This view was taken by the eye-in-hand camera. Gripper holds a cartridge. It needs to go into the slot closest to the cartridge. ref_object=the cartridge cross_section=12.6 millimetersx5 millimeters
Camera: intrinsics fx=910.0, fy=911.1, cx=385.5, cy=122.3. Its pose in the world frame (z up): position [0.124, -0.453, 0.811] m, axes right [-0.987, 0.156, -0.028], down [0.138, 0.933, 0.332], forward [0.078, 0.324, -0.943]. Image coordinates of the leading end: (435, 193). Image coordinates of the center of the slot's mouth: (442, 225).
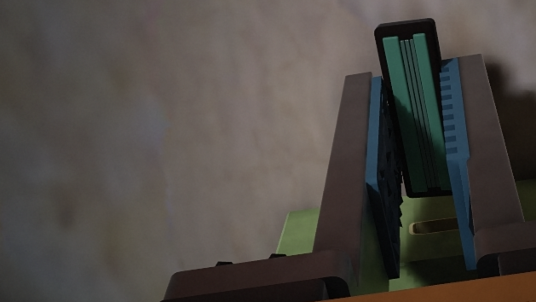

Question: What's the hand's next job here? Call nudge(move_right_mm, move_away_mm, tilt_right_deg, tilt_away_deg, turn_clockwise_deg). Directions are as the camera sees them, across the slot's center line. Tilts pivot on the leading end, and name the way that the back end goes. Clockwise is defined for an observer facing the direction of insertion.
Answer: nudge(0.6, -1.8, 2, 4, -11)

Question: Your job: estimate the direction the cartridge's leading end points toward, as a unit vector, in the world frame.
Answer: [-0.03, 1.00, -0.07]

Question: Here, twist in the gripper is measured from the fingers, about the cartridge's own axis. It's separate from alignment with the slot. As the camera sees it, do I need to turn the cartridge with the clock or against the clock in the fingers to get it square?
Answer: against

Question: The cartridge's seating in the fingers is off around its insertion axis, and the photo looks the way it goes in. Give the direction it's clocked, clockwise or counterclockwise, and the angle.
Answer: clockwise, 9.7°

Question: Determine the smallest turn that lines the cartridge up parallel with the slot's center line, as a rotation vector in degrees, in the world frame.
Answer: [4, 0, -2]

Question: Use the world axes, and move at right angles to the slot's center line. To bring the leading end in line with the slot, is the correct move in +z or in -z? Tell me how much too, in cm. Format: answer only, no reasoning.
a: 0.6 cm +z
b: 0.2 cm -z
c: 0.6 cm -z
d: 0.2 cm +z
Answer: d

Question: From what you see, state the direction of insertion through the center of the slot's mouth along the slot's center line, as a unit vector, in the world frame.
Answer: [0.00, 1.00, 0.00]

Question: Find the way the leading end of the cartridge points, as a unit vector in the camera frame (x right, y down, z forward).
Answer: [0.18, 0.90, 0.39]

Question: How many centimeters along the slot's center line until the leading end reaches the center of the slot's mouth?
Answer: 0.7 cm

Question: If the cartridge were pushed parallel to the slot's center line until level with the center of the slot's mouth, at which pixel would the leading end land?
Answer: (439, 222)
